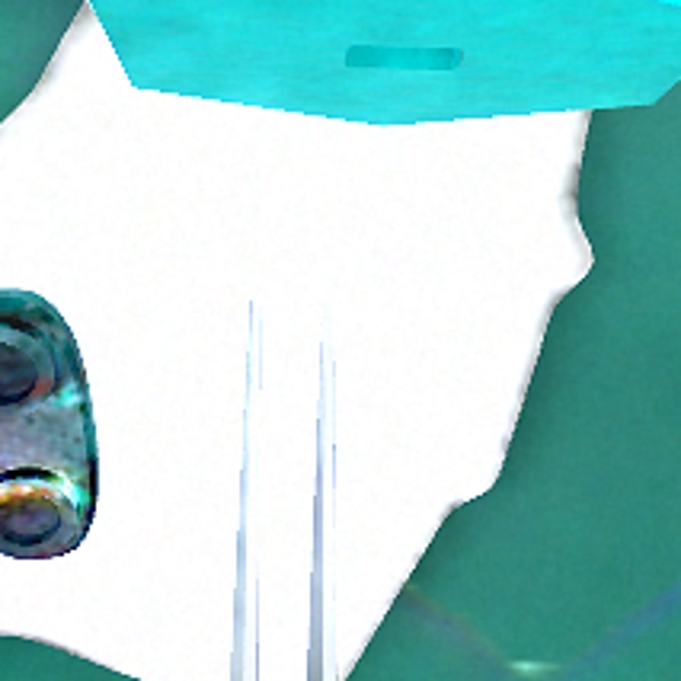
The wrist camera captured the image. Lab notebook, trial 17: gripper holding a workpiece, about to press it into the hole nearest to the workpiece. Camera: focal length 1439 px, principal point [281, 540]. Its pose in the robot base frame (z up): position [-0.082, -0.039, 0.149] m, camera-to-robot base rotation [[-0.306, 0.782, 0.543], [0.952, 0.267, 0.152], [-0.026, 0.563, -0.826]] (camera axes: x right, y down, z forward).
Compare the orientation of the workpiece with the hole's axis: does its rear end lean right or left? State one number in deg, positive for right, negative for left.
0
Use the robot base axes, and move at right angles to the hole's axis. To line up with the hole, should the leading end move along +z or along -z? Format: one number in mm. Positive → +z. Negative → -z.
1
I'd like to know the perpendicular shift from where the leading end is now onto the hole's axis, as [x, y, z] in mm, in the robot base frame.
[-2.3, 6.7, 0.5]
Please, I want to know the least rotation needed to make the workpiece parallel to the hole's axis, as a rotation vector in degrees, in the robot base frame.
[0, 0, 0]
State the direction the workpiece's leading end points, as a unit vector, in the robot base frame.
[-0.83, -0.25, -0.50]
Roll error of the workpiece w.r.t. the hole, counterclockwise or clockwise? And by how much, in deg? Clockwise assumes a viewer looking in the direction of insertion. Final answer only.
Clockwise, 14°
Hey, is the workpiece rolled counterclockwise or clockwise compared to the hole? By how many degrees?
Clockwise, 14°
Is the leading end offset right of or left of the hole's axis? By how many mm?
Left, 7 mm
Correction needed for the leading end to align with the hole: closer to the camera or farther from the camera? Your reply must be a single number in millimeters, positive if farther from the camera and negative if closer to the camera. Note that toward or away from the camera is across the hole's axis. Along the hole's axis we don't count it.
0
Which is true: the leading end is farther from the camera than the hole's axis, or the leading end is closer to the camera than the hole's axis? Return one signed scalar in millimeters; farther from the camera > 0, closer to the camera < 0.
0
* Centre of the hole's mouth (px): [403, 58]
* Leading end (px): [291, 300]
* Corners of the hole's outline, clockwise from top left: [346, 45], [466, 48], [456, 70], [343, 67]
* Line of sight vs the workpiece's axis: 85°
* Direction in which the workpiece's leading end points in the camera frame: [0.02, -1.00, -0.07]
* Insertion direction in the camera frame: [0.03, -1.00, -0.08]
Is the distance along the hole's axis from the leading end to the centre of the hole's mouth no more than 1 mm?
No
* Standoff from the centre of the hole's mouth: 17 mm
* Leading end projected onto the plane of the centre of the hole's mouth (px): [299, 57]
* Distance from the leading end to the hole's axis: 7 mm
